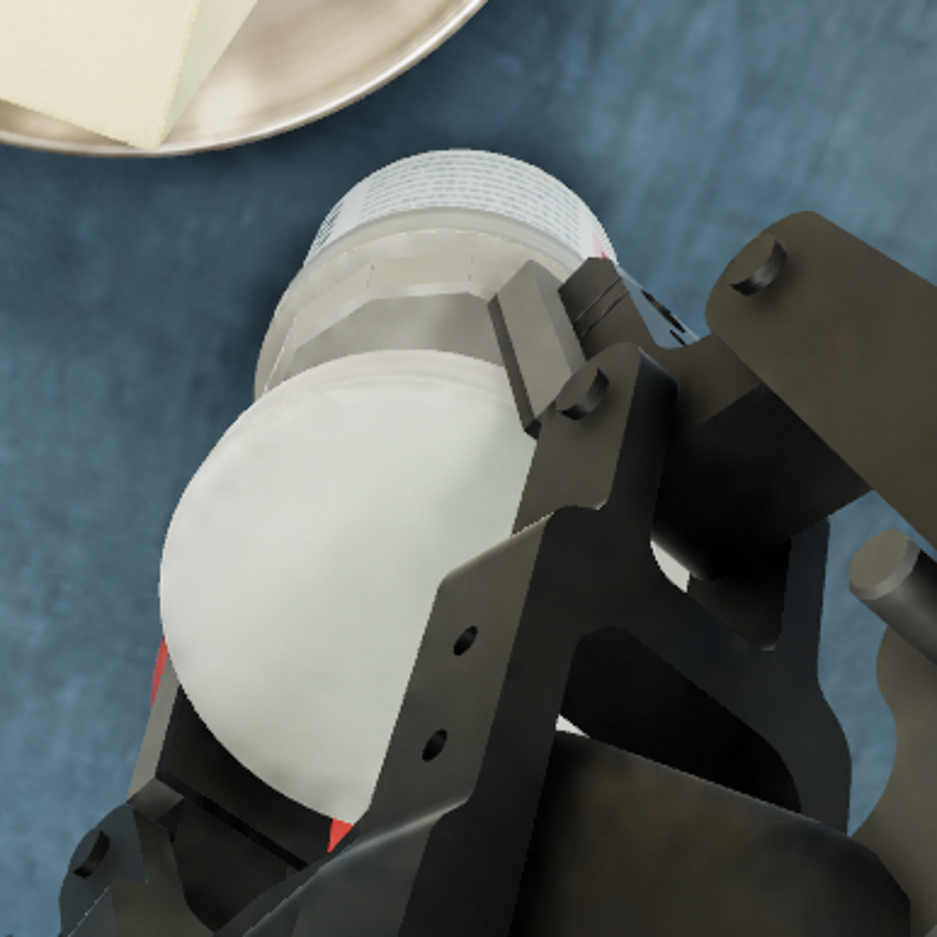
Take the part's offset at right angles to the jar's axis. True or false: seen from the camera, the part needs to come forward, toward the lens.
True

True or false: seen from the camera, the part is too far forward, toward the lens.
False

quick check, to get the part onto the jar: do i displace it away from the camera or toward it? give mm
toward the camera, 1 mm

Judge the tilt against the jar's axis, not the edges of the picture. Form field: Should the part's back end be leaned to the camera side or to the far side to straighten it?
The back end should be leaned 8° to the far side.

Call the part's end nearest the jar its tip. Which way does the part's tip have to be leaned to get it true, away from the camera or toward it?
Toward

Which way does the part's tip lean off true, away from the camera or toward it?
Away

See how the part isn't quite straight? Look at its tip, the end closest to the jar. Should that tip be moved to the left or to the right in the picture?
Left

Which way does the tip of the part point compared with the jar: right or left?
Right

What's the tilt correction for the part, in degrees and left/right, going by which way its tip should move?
4° left
